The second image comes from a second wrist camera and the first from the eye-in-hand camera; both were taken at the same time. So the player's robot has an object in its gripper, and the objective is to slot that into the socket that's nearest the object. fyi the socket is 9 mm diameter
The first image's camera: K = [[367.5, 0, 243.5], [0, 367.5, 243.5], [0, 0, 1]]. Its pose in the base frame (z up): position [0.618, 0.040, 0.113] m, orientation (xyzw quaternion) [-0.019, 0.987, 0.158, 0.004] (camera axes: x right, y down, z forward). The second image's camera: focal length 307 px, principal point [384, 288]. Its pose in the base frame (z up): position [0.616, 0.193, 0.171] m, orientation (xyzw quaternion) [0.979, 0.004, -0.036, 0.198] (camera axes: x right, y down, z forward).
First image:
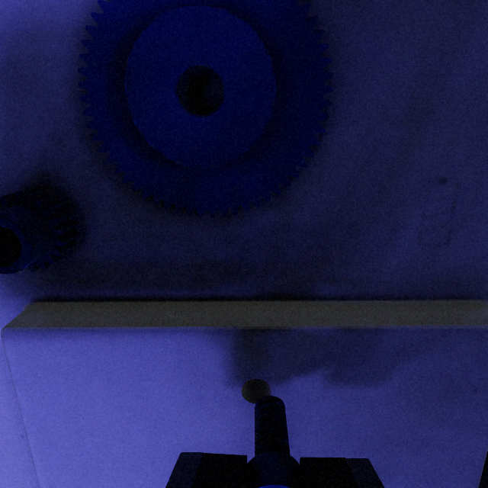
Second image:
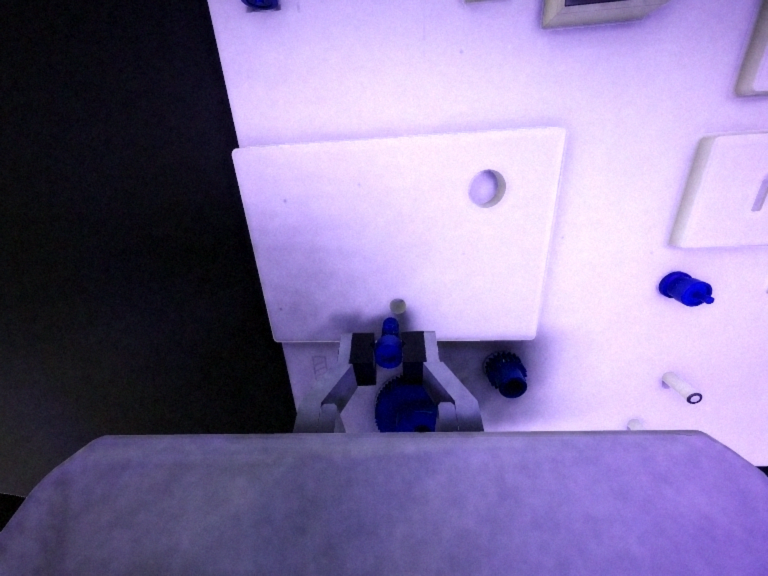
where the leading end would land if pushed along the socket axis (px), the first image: [267, 378]
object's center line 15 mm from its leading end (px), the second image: [389, 339]

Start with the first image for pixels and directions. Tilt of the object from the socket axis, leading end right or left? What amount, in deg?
1 deg right
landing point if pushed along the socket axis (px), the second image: [391, 314]
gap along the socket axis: 11.5 mm

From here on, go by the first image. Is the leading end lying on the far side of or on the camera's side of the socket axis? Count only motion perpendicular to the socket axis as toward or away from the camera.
camera's side

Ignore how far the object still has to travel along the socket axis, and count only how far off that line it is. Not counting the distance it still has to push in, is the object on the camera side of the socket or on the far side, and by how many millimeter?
On the camera side, 4.6 mm.
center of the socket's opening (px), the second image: [397, 306]
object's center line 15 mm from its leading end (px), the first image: [271, 453]

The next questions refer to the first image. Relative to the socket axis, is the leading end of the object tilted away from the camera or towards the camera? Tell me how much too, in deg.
0 deg

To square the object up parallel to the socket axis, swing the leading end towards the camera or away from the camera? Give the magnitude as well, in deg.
0 deg

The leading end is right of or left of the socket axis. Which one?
right

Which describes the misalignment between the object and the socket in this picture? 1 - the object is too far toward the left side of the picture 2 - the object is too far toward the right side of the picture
2
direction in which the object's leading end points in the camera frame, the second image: [0.05, -0.39, 0.92]
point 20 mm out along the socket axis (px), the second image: [396, 324]
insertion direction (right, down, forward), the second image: [0.07, -0.39, 0.92]
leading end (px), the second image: [390, 324]
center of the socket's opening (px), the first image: [256, 391]
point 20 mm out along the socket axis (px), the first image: [257, 445]
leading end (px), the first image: [269, 406]
